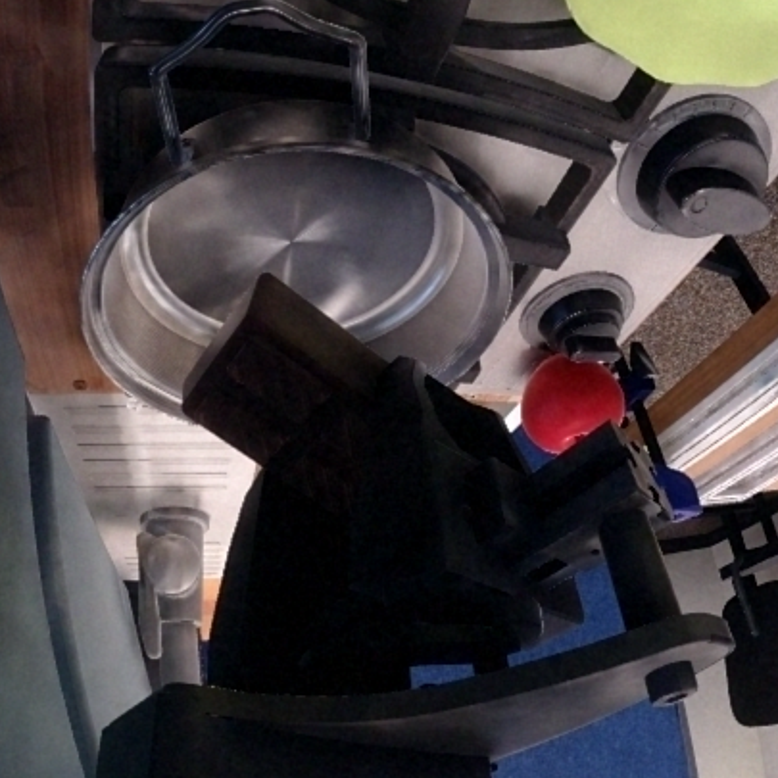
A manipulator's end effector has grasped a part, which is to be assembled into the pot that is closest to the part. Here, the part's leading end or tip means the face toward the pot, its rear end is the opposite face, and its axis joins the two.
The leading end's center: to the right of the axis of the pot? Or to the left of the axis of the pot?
Right

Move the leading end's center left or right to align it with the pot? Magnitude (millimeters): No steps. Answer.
Left, 10.2 mm
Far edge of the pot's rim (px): (315, 431)
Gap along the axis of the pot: 26.9 mm
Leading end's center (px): (358, 429)
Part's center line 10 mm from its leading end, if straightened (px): (365, 473)

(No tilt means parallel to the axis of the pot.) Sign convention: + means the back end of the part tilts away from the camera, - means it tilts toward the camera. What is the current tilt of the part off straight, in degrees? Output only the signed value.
-24.4
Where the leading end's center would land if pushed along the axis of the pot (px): (342, 326)
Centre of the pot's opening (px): (297, 330)
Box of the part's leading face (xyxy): [182, 266, 532, 547]

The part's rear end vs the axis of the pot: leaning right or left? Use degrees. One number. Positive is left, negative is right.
15.1

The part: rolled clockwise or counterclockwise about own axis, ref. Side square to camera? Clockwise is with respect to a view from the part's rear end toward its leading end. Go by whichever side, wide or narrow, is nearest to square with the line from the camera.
Clockwise
